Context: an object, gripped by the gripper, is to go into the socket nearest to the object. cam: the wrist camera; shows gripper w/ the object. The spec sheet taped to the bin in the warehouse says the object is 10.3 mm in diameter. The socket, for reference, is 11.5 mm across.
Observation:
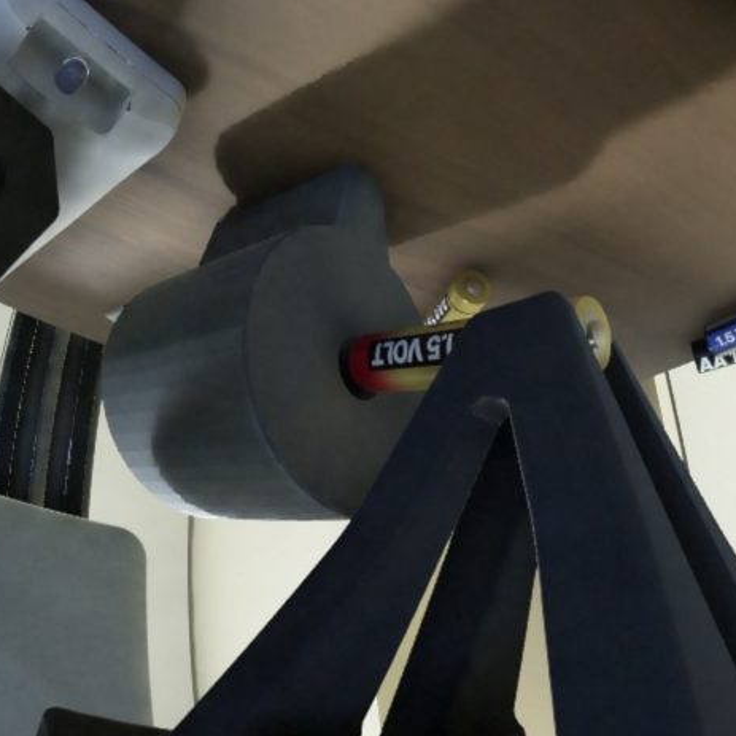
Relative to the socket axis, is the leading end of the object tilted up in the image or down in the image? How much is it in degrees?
5° up
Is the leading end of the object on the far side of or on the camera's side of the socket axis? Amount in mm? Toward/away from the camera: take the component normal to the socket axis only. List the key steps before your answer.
Leading end at (370, 363), socket at (360, 367)
Gap along the axis ≈ 1.0 mm
Pushed straight in, it lands at (366, 364)
Its miss has a component of 6.6 px away from the camera
Scale that way ≈ 3.45 px/mm
Offset = 6.6 / 3.45 = 1.9 mm
Final answer: 1.9 mm to the far side
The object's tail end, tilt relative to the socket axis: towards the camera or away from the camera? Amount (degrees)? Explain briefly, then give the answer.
If it were straight, the object would be seen about 54° from end-on
It's seen about 41° from end-on
Its tail end leans 54 - 41 = 13° towards the camera, so its leading end points away from the camera
Final answer: 13° towards
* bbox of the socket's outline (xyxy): [338, 335, 380, 400]
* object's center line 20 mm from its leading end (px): (457, 353)
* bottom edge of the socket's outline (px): (368, 400)
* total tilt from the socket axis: 14°
